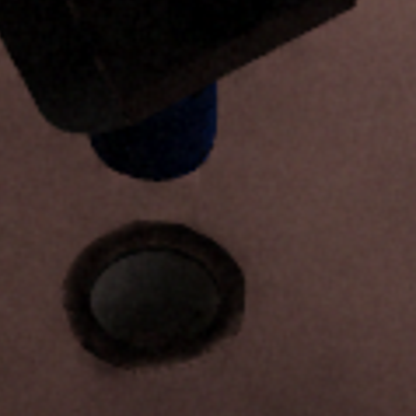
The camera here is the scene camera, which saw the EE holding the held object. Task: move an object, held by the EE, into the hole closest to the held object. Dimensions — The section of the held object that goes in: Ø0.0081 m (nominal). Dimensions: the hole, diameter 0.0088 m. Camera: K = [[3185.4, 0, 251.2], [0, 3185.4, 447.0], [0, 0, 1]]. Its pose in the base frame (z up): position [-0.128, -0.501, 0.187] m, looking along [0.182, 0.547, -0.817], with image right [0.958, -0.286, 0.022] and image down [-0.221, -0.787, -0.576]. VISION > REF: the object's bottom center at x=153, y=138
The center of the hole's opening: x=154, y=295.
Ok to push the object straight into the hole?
Yes. It's lined up and straight, so slide it straight in.

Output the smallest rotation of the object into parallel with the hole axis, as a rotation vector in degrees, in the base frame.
[0, 0, 0]

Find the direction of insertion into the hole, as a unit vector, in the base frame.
[0.00, 0.00, -1.00]

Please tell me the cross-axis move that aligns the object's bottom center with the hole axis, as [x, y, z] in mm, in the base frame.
[-0.1, -0.4, 0.0]

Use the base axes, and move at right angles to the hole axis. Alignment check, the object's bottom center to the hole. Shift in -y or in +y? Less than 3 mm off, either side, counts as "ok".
ok
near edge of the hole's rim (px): x=154, y=347
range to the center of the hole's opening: 21.7 cm
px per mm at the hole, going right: 14.7
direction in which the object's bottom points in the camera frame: [-0.02, 0.58, 0.81]
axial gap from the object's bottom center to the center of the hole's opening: 0.0159 m
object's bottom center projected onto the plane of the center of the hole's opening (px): x=153, y=291
